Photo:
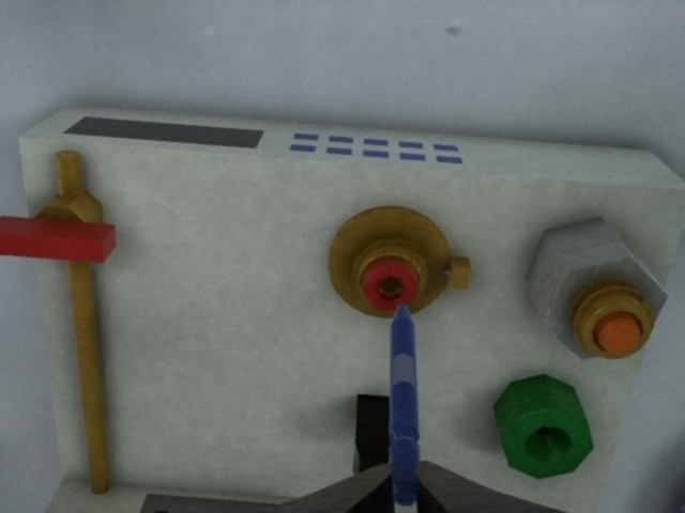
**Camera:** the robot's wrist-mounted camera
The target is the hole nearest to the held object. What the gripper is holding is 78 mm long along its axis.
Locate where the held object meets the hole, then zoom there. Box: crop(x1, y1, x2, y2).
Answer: crop(350, 230, 470, 350)
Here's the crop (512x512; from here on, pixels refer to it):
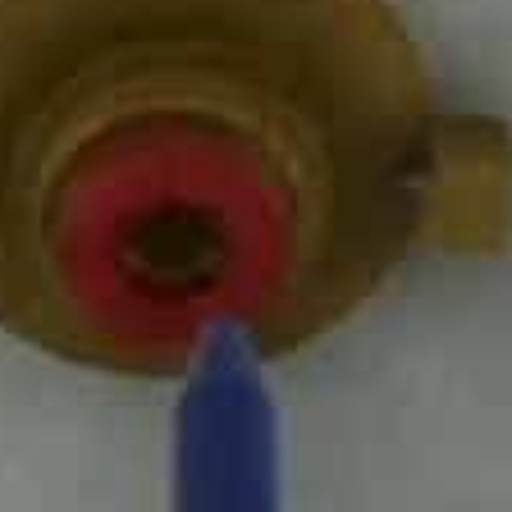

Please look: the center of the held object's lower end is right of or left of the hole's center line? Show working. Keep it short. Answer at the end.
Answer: Leading end at (223, 333), hole at (171, 260)
Gap along the axis ≈ 8.3 mm
Pushed straight in, it lands at (219, 280)
Its miss has a component of 46.9 px right
Scale that way ≈ 12.83 px/mm
Offset = 46.9 / 12.83 = 3.7 mm
Final answer: Right

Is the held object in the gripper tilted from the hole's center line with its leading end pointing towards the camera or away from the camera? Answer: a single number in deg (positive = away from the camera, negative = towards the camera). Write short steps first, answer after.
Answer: If it were straight, the held object would be seen about 30° from end-on
It's seen about 35° from end-on
Its tail end leans 35 - 30 = 5° away from the camera, so its leading end points towards the camera
Final answer: -5

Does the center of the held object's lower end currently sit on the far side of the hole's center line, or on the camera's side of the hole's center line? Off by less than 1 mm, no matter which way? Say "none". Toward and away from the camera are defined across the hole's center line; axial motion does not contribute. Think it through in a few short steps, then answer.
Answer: Leading end at (223, 333), hole at (171, 260)
Gap along the axis ≈ 8.3 mm
Pushed straight in, it lands at (219, 280)
Its miss has a component of 22.6 px away from the camera
Scale that way ≈ 11.23 px/mm
Offset = 22.6 / 11.23 = 2.0 mm
Final answer: Far side
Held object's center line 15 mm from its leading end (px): (225, 453)
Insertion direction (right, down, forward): [0.04, -0.44, 0.90]
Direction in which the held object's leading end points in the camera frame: [0.06, -0.51, 0.86]
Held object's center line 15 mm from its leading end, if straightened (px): (230, 438)
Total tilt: 5°
